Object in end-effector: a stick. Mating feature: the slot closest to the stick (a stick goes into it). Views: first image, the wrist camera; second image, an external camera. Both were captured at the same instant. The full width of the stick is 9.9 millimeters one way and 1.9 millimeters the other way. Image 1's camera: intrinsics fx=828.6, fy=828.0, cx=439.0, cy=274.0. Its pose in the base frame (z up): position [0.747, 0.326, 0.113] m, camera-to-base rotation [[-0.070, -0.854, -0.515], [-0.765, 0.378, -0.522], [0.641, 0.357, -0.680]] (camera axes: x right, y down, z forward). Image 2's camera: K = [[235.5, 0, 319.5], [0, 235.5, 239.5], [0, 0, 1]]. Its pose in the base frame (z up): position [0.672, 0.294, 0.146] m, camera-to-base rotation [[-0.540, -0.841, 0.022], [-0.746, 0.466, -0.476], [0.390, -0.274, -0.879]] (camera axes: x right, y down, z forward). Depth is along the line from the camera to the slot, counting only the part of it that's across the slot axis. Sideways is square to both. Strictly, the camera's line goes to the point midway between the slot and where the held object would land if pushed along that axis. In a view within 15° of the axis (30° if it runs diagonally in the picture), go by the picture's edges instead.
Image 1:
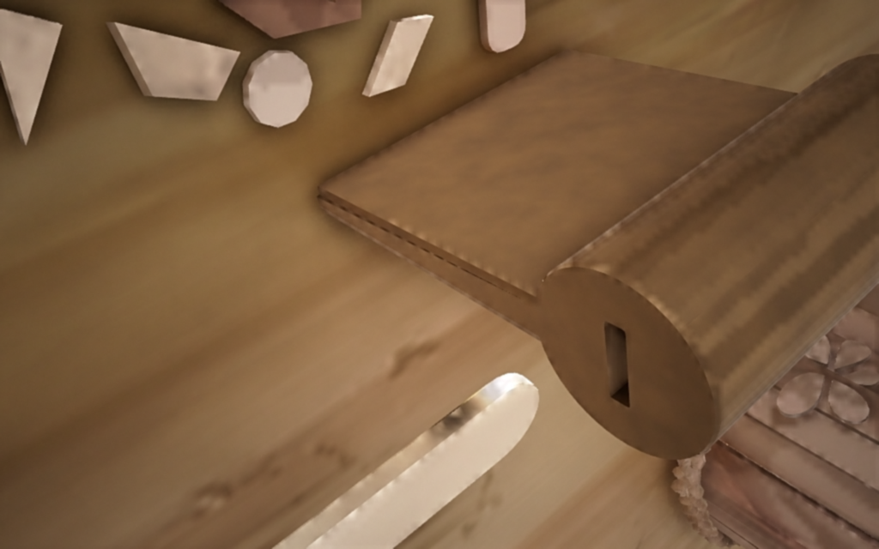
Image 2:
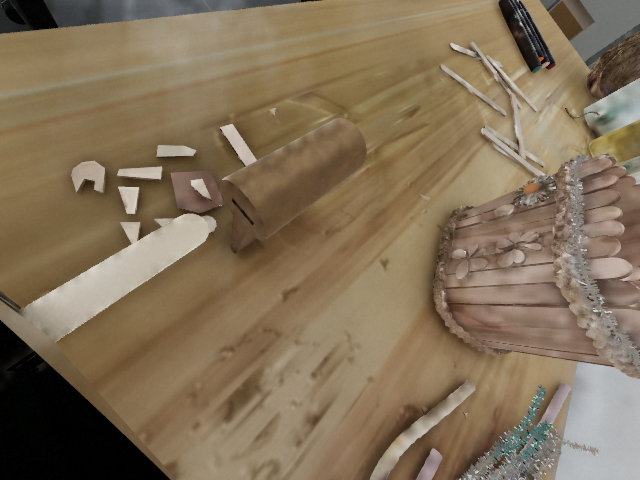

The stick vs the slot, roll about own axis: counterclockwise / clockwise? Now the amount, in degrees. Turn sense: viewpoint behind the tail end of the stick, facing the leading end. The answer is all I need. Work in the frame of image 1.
Clockwise, 10 deg
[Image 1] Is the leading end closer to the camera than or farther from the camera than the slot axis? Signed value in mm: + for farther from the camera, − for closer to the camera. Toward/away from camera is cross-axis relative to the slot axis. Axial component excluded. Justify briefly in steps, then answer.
Image 1: leading end at [532, 392], slot at [617, 365]
Image 2: leading end at [205, 221], slot at [242, 211]
Let g be the gap along the axis, d the offset away from image 1's camera, and s the offset downward in image 1
s ≈ -3.1 mm
In image 1 it looks 7.5 mm out along the axis: 0.84 g + 0.53 d + 0.01 s = 7.5
In image 2 it looks -3.7 mm across the axis (down is positive): 0.93 d + 0.37 s = -3.7
Solving: g = 10.7 mm, d = -2.7 mm
So: -2.7
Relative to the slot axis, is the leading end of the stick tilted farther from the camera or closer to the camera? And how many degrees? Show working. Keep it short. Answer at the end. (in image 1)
Leading end at [532, 392]
20 mm back along its center line: [362, 527]
If it were straight, that would be at [363, 528]
The difference has a component of 0.8 px farther from the camera
At about 2.7 px/mm, that's 0.8 / 2.7 = 0.3 mm
Its tail end leans asin(0.3 / 20) = 1° that way, so its leading end points closer to the camera
So: Closer, 1 deg
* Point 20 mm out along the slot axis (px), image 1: [472, 485]
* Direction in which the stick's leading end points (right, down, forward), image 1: [0.75, -0.50, 0.43]
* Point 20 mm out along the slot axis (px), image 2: [185, 248]
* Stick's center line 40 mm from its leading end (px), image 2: [50, 317]
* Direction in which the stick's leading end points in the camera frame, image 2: [0.66, -0.59, 0.46]
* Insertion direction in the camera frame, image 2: [0.66, -0.58, 0.47]
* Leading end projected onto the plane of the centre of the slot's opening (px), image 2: [234, 203]
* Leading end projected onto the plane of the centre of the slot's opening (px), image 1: [608, 332]
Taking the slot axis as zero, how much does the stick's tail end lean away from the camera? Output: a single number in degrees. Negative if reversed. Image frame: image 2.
1
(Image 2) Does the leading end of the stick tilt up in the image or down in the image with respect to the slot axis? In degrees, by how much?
Up, 1 deg
